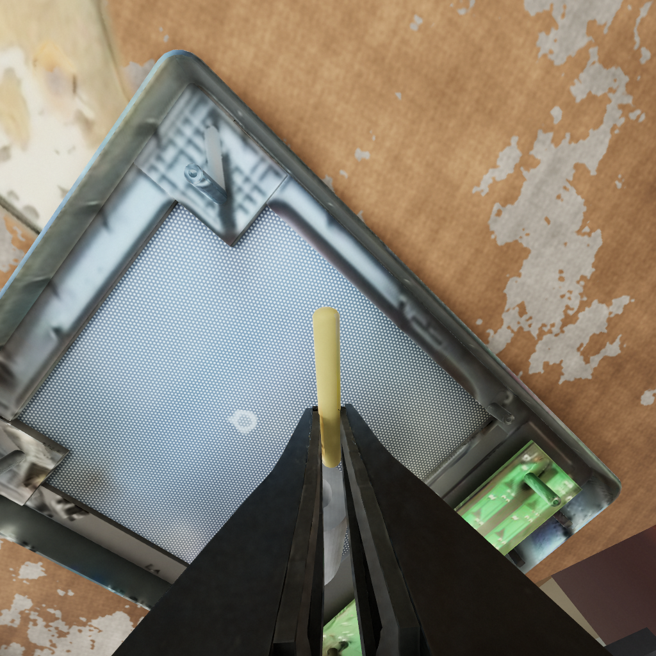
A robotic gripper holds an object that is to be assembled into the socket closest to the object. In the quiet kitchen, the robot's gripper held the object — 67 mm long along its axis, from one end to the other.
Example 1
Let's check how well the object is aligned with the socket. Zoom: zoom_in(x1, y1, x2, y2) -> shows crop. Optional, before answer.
zoom_in(250, 390, 400, 540)
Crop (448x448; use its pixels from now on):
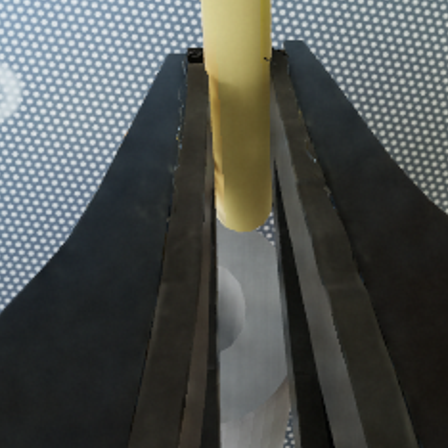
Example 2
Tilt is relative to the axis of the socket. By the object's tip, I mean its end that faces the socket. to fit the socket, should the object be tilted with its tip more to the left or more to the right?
left
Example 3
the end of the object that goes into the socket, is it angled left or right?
right
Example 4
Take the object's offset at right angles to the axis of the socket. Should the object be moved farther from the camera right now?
No
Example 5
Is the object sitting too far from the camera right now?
Yes
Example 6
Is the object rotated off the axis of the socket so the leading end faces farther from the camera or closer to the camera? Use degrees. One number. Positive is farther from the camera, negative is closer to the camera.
1.4
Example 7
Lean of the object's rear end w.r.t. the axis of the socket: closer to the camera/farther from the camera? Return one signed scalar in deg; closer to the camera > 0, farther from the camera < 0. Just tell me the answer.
1.4
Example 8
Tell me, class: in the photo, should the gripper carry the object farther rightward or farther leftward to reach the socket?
It should carry it farther leftward.
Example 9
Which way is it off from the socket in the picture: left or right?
Right
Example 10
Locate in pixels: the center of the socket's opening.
(201, 306)
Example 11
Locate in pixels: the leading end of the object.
(243, 213)
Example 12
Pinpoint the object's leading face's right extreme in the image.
(270, 214)
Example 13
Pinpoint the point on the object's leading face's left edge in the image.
(216, 212)
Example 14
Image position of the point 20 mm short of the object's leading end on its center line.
(239, 109)
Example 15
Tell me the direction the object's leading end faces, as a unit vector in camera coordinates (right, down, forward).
[0.03, 0.90, 0.44]
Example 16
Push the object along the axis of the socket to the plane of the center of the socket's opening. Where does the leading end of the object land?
(235, 285)
